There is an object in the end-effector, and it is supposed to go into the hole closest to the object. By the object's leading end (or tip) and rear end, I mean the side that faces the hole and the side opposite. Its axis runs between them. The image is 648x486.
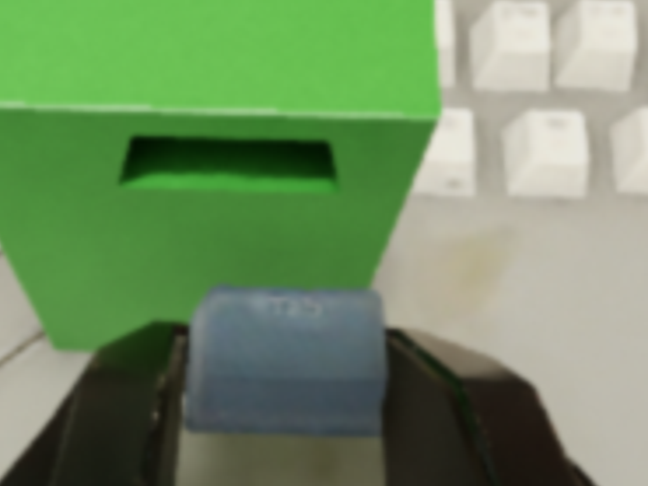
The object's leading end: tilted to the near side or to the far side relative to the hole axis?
Far side
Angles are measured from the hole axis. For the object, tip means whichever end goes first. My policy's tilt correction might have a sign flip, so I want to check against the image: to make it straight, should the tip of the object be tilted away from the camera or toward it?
The tip should be tilted toward the camera.
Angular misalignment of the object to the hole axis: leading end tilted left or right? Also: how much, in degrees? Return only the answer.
Left, 1.1°
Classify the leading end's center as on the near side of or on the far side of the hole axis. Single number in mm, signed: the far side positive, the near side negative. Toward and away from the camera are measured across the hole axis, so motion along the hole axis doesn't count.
10
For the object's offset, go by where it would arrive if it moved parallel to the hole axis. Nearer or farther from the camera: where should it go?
nearer
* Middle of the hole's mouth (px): [229, 165]
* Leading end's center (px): [291, 300]
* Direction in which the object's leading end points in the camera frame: [0.03, -0.85, 0.53]
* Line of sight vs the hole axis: 57.1°
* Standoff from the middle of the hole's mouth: 15 mm
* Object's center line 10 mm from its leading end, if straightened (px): [291, 370]
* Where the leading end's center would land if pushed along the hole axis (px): [291, 203]
